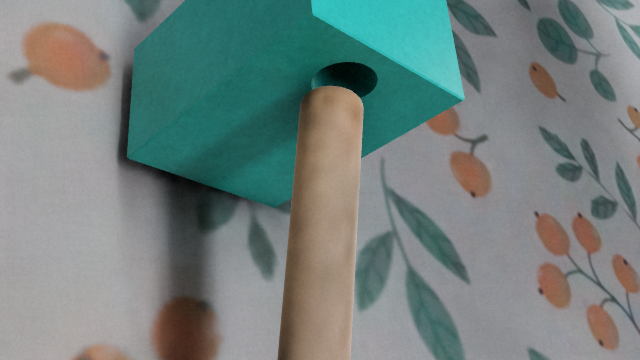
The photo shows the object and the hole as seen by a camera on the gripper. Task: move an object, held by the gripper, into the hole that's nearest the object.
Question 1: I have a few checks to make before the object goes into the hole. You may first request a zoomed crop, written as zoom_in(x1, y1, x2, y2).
zoom_in(180, 10, 460, 290)
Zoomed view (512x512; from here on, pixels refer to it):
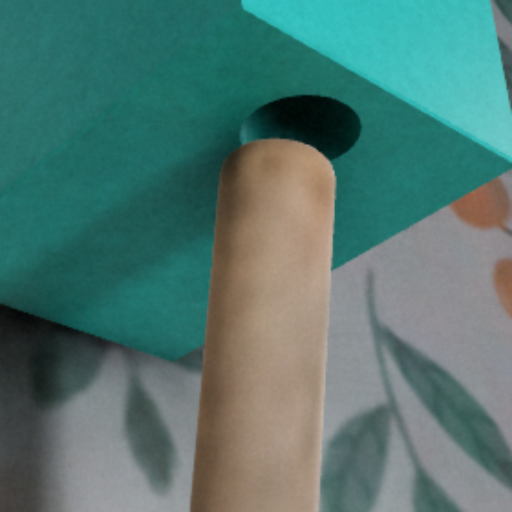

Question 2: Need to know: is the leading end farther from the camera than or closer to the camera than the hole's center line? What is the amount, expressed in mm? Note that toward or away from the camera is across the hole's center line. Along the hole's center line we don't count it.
1.9 mm farther

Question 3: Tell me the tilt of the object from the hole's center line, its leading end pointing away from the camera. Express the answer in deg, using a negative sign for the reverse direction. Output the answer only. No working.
-6

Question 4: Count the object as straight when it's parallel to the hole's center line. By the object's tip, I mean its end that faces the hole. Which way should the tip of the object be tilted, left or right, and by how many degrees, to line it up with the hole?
Left, 8 degrees
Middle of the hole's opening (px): [300, 132]
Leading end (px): [279, 151]
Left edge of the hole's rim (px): [239, 138]
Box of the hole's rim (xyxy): [240, 95, 361, 167]
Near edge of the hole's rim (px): [297, 95]
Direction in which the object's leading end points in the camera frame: [0.07, -0.92, 0.38]
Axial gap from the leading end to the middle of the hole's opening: 1.3 mm
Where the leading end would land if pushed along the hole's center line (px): [278, 143]
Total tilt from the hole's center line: 10 deg
